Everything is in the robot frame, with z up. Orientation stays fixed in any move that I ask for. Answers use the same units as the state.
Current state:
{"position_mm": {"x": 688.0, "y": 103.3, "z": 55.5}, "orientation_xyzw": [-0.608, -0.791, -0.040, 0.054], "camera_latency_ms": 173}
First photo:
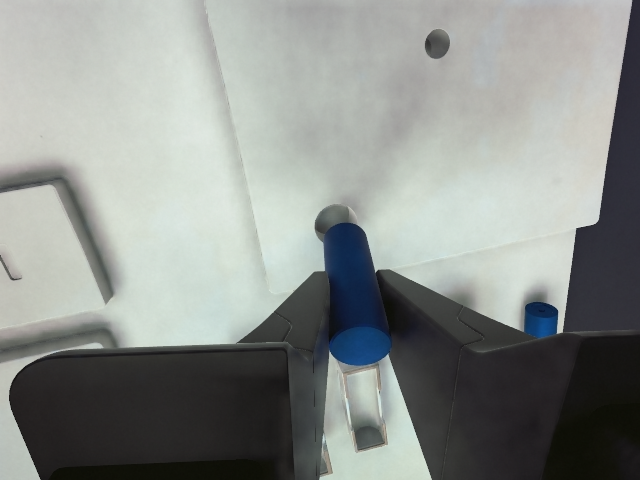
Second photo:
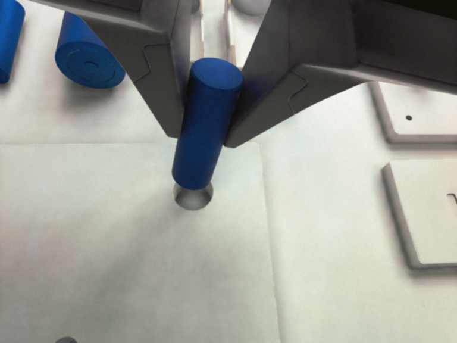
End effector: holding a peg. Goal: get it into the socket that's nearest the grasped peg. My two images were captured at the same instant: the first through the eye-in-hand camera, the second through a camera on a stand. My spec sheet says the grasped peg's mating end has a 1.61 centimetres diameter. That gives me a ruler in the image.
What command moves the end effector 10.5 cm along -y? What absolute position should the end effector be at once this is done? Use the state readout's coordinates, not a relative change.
{"x": 688.0, "y": -1.7, "z": 55.5}
